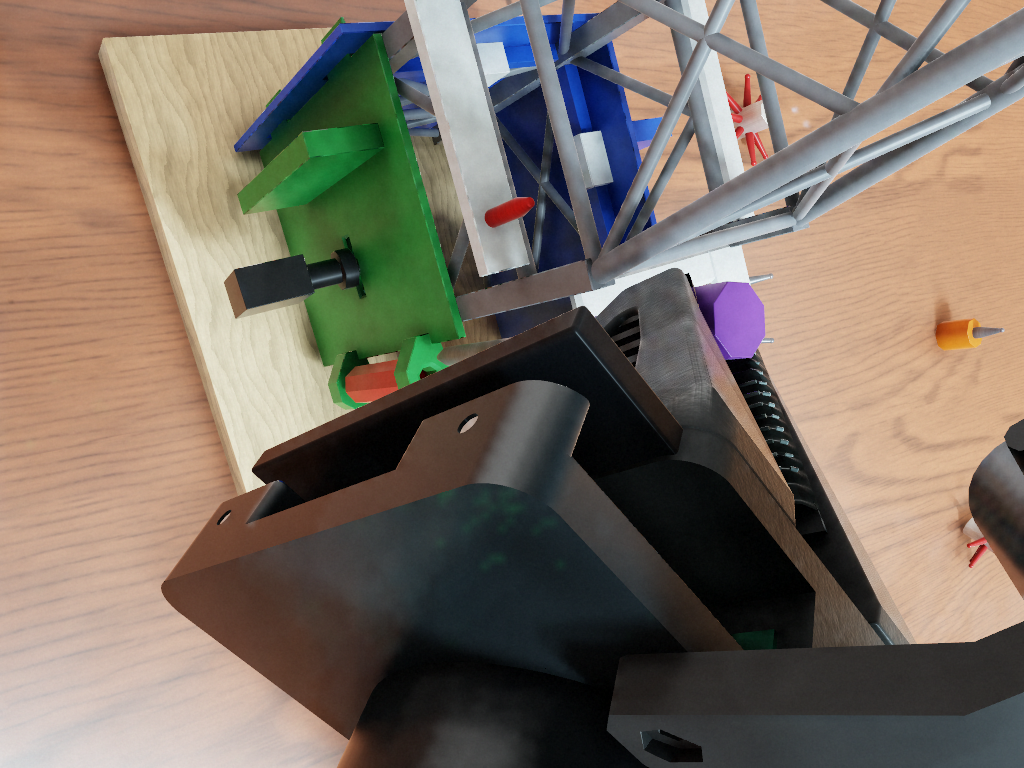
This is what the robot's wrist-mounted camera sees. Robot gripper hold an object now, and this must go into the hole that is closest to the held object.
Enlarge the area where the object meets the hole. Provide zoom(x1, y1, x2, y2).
zoom(400, 320, 500, 420)
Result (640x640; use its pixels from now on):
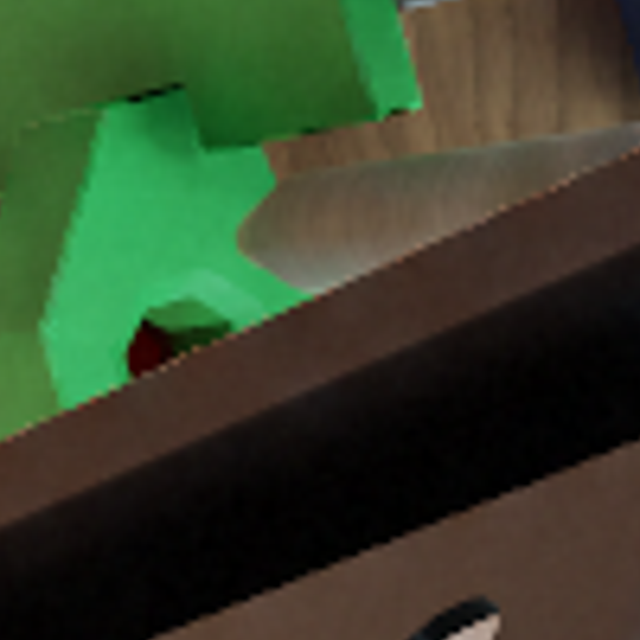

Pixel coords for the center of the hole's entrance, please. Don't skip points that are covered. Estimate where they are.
(197, 361)

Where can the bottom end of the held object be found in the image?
(253, 238)

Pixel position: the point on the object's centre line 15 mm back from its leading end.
(405, 219)

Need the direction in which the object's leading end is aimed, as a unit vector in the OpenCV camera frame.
[-0.56, 0.03, 0.83]

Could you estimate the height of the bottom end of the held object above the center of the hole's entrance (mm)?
7.8

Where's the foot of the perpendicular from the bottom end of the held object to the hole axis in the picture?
(268, 352)

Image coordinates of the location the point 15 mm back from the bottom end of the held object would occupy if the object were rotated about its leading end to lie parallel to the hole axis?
(401, 213)

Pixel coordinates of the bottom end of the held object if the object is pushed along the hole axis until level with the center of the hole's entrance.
(181, 251)

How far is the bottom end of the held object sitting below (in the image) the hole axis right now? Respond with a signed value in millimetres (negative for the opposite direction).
-5.8

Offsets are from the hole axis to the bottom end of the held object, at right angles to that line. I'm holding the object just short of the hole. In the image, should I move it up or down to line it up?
down
